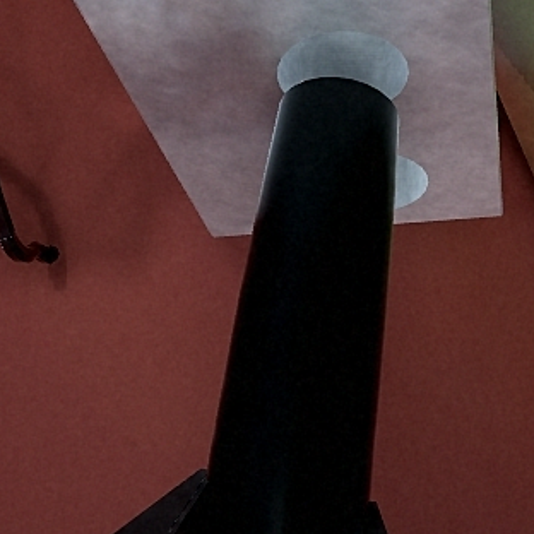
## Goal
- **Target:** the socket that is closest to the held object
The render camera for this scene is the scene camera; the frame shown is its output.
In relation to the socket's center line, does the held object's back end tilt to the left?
yes

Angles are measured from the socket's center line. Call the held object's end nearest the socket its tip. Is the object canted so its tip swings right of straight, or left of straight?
Right

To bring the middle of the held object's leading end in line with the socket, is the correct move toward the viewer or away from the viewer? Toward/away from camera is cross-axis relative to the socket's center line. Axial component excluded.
toward

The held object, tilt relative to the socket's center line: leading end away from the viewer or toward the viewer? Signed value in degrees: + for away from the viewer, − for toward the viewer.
-2

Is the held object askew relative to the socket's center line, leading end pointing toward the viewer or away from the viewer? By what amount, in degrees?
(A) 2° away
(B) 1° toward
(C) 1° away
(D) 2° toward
D
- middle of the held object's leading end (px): [339, 110]
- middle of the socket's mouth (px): [342, 75]
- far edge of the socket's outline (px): [343, 114]
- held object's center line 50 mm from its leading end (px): [296, 429]
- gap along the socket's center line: 5.0 mm
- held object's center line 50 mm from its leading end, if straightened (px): [347, 430]
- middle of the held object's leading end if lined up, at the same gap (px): [342, 99]
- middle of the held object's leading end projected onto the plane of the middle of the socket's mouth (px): [338, 86]
